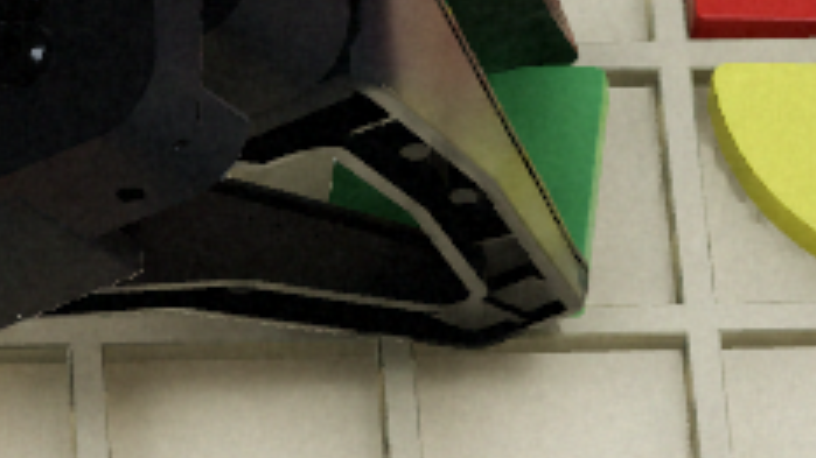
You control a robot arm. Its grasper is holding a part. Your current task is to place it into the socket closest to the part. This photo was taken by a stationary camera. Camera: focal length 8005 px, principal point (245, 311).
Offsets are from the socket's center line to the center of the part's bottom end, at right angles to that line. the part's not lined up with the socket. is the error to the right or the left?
to the left

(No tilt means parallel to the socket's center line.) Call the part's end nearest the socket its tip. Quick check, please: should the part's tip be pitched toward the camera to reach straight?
Yes

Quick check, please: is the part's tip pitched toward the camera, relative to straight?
No

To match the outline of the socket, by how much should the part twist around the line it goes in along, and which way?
Anticlockwise, 10.7°.

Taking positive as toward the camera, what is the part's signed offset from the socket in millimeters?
+6.0 mm

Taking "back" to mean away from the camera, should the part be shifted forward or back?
back

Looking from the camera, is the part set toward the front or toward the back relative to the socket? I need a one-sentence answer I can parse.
It is set toward the front.

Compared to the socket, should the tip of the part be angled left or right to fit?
Left.

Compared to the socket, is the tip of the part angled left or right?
Right.

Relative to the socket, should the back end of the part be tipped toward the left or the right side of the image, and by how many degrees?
Toward the right side, 11.4 degrees
